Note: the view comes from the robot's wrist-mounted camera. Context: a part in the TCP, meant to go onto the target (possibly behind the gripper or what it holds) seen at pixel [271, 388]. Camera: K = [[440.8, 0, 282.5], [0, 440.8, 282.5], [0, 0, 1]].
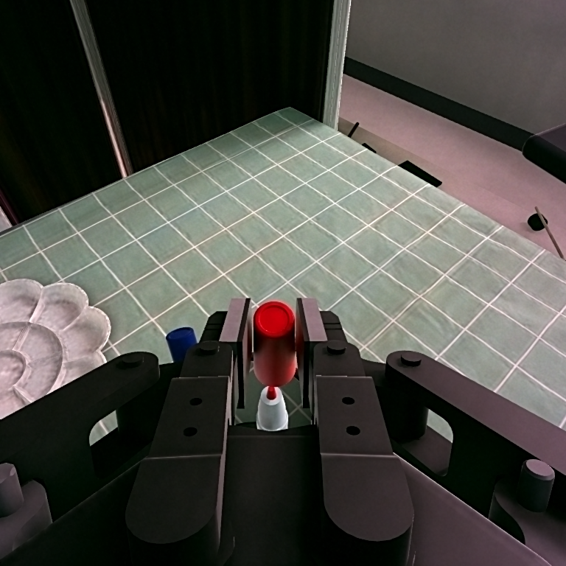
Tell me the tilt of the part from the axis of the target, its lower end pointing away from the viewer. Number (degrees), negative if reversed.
9
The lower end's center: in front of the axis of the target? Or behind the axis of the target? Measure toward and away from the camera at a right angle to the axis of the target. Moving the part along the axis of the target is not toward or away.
in front
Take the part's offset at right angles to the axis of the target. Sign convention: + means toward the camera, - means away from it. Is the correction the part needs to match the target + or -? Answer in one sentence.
The correction is -.
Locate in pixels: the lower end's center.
(274, 366)
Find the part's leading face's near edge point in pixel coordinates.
(275, 387)
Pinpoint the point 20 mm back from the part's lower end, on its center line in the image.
(274, 347)
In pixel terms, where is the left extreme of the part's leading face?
(253, 367)
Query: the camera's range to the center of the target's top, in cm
20.8 cm
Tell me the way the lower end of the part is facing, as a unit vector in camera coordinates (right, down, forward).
[-0.01, 0.51, 0.86]
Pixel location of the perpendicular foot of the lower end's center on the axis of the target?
(270, 358)
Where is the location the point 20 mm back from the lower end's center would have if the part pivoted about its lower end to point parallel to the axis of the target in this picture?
(274, 339)
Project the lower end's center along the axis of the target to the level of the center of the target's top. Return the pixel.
(275, 396)
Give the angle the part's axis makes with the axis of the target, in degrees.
9
